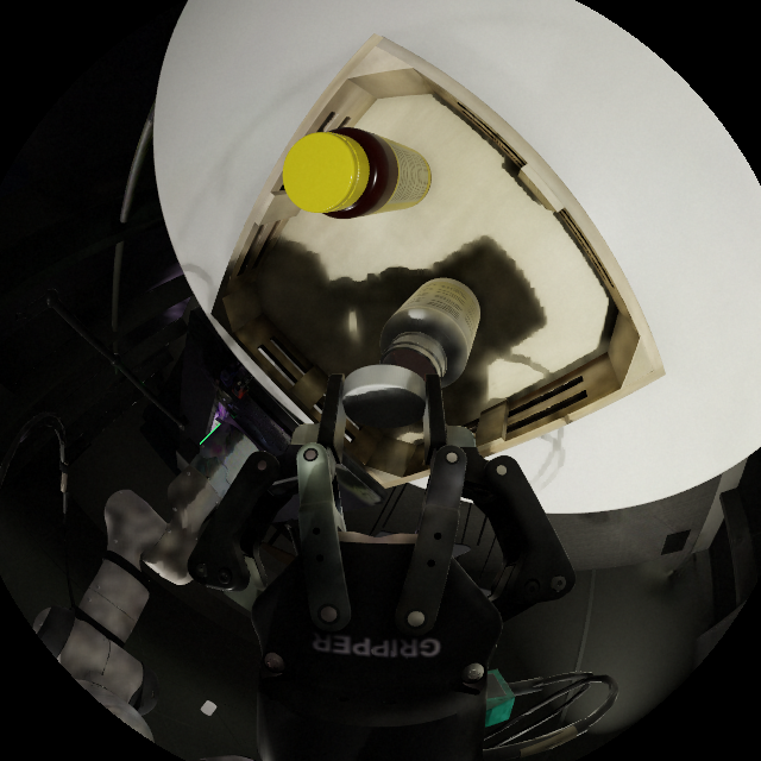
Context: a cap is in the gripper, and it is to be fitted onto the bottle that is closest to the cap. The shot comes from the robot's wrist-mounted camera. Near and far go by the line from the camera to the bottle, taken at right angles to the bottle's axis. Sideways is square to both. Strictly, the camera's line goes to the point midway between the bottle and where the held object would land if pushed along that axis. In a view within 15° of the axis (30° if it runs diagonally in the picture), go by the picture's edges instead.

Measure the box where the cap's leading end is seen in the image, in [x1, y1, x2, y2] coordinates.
[343, 364, 426, 410]
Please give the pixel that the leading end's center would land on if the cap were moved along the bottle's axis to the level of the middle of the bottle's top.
(401, 364)
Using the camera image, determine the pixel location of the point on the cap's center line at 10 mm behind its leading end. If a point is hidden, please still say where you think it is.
(384, 408)
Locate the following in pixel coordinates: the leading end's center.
(385, 390)
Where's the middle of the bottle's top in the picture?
(407, 374)
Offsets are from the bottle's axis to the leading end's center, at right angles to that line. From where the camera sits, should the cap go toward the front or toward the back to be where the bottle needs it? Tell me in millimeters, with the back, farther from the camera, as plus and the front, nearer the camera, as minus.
+3.7 mm
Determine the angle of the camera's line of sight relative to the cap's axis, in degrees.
56.9
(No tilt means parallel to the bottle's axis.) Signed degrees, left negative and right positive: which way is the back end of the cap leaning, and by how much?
+24.8°
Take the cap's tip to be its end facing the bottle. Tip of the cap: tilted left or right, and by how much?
Left by 24.8°
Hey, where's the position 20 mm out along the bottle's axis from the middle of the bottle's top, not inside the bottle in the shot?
(394, 396)
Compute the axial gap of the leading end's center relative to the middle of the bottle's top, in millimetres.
23.8
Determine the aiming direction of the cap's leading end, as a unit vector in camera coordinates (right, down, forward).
[0.06, -0.82, 0.57]
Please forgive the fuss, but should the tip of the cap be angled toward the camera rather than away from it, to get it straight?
No
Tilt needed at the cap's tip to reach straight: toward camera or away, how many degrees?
Away, 9.7°
